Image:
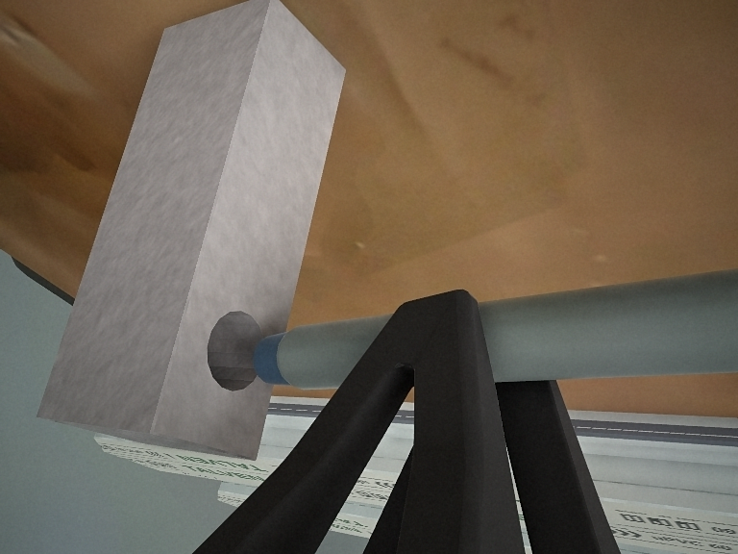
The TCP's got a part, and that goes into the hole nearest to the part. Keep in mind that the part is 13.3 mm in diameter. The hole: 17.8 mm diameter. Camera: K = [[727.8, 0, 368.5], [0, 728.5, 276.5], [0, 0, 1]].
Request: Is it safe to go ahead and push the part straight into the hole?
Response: Not yet. Swing the part's back end 5 deg toward the bottom of the picture and 11 deg to the far side, pivoting on its leading end. Shift the part 1.7 mm toward the top of the picture and 2.3 mm to the near side. Then push it straight in.
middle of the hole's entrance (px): (236, 350)
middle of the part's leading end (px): (273, 359)
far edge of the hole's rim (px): (264, 352)
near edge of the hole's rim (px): (206, 349)
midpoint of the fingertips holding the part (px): (471, 318)
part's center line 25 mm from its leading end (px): (350, 353)
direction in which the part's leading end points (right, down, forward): [-0.70, 0.13, 0.70]
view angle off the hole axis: 45 deg
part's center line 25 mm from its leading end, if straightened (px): (366, 364)
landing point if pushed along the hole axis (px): (243, 358)
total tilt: 12 deg
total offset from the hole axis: 2.9 mm
